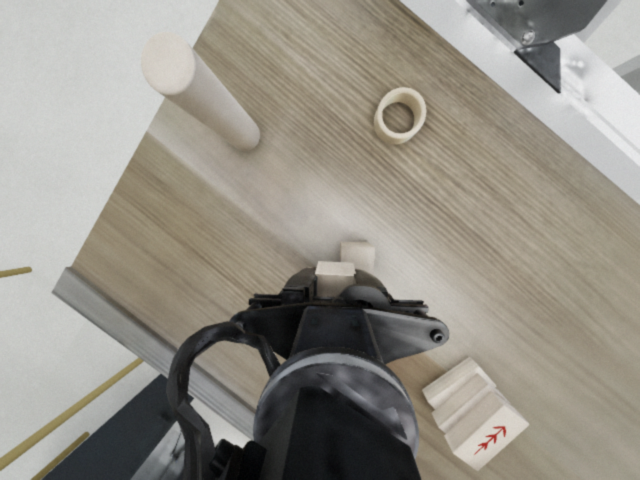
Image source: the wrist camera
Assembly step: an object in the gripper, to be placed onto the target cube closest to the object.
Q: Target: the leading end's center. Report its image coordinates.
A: [334, 278]
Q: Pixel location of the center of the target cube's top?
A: [357, 262]
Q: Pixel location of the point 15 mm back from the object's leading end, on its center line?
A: [334, 285]
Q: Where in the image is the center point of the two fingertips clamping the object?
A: [334, 281]
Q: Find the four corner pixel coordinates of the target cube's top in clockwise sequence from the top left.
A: [341, 245], [375, 246], [373, 279], [340, 278]
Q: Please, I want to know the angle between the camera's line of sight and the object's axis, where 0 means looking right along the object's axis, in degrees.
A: 23
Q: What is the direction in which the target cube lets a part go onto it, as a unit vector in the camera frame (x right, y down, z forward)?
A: [0.07, -0.12, 0.99]
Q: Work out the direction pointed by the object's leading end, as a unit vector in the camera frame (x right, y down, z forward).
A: [0.08, -0.20, 0.98]
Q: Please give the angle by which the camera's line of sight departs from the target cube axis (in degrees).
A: 15
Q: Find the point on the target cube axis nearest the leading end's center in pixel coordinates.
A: [358, 264]
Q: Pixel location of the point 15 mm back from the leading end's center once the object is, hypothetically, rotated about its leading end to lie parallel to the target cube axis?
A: [335, 284]
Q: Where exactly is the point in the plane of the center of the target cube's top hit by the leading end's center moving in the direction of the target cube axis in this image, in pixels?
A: [334, 275]
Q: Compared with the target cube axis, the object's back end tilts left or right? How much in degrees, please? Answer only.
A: 2° left
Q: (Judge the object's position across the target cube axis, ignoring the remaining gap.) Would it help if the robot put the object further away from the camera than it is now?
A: No
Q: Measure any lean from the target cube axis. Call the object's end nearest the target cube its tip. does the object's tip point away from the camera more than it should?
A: no
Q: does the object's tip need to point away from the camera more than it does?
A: yes
